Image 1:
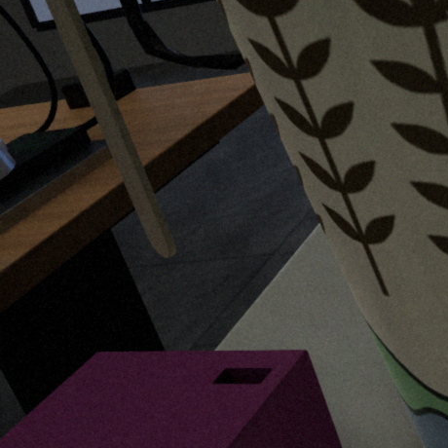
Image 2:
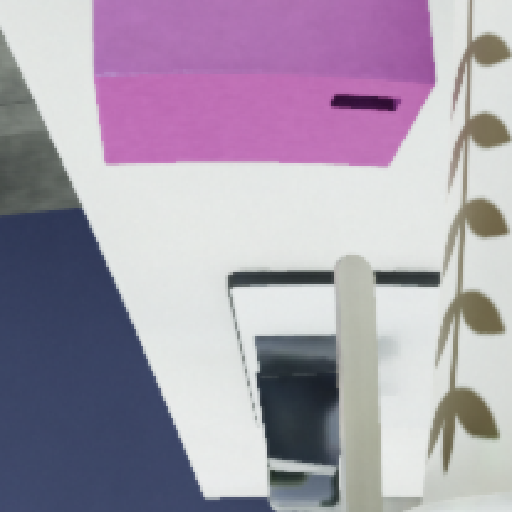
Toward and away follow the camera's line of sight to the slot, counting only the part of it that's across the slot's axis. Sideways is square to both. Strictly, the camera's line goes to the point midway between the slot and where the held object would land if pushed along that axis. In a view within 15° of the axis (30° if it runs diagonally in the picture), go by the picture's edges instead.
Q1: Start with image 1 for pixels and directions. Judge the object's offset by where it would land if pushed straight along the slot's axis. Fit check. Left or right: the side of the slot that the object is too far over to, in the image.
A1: Left

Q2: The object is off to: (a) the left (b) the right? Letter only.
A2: a

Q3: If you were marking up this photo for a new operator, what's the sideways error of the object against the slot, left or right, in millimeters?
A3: Left, 3.7 mm

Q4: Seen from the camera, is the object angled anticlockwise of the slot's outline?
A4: No

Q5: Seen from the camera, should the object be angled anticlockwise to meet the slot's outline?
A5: Yes

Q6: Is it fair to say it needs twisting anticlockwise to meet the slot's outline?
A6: Yes
